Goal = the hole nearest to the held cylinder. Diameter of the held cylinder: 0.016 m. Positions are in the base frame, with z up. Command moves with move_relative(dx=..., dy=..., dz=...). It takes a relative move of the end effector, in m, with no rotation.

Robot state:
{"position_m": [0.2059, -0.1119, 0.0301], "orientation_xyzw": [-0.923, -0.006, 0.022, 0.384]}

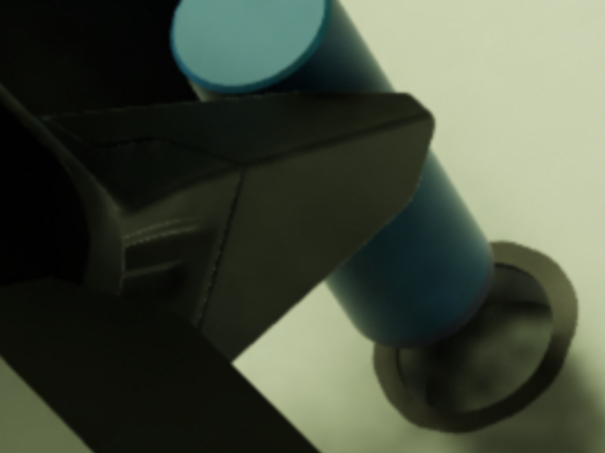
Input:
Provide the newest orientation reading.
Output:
[-0.923, -0.006, 0.022, 0.384]
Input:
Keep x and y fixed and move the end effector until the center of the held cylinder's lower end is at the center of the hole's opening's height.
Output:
move_relative(dx=0.0000, dy=0.0000, dz=-0.0071)
